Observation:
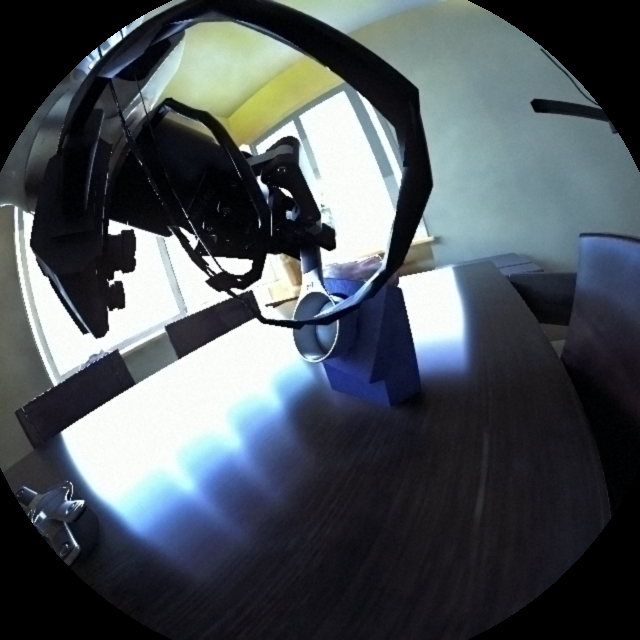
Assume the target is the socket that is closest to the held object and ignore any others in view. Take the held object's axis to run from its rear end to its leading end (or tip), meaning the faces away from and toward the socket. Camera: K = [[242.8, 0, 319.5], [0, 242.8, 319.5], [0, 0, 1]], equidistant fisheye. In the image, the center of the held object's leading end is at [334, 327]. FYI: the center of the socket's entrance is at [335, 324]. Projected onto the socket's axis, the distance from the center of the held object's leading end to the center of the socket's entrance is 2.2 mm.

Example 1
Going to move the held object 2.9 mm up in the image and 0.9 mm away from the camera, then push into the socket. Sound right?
Not yet. Swing the held object's rear end 2.2° down in the image, pivoting on its leading end. Then make that move, and guide it straight in.
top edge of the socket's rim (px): [335, 292]
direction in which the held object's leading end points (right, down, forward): [0.75, 0.06, 0.66]
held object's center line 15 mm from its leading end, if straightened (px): [321, 327]
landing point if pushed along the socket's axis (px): [336, 327]
